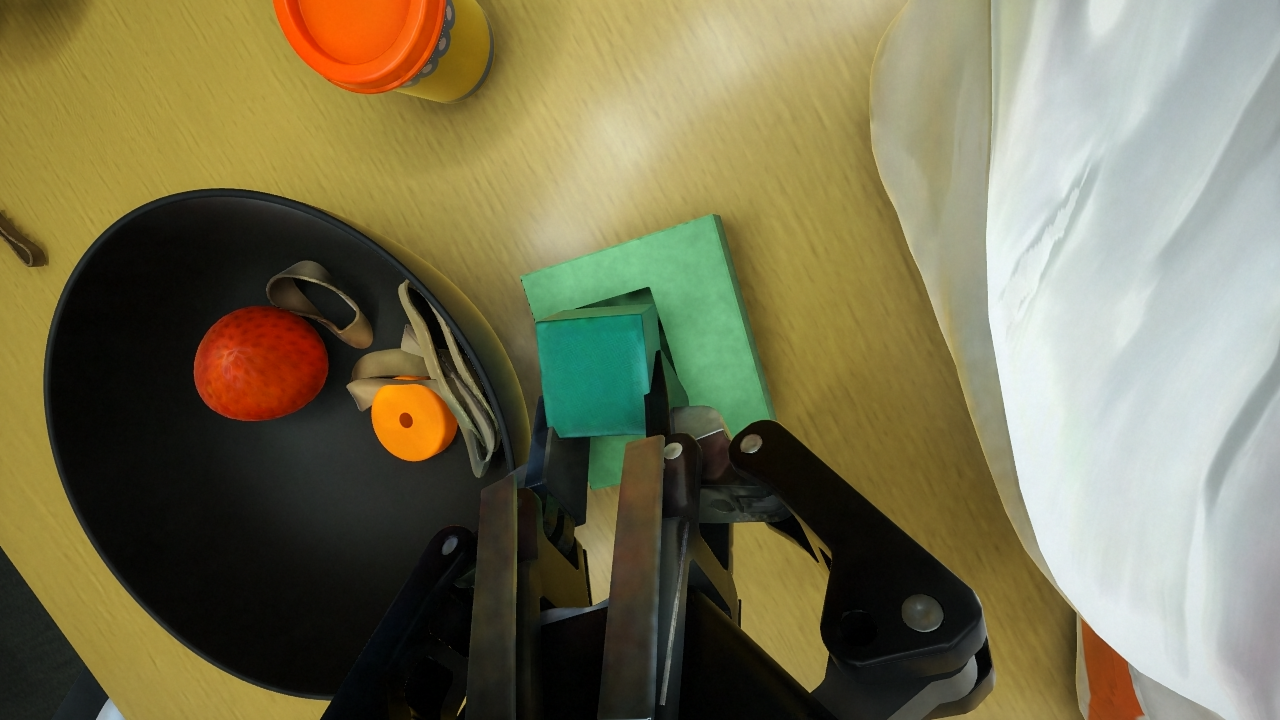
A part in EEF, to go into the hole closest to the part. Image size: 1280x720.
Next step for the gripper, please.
Turn the part 12° counterclockwise, as seen from its back end. Then guide it straight in.
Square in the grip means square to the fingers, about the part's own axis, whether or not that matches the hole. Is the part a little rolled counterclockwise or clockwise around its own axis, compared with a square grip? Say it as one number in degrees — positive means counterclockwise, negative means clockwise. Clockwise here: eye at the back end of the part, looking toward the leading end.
-18
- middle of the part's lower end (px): [614, 360]
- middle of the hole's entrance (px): [618, 354]
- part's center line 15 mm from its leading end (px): [601, 371]
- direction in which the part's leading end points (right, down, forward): [0.21, -0.22, 0.95]
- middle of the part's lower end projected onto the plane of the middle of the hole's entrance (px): [618, 356]
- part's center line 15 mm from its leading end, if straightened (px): [601, 371]
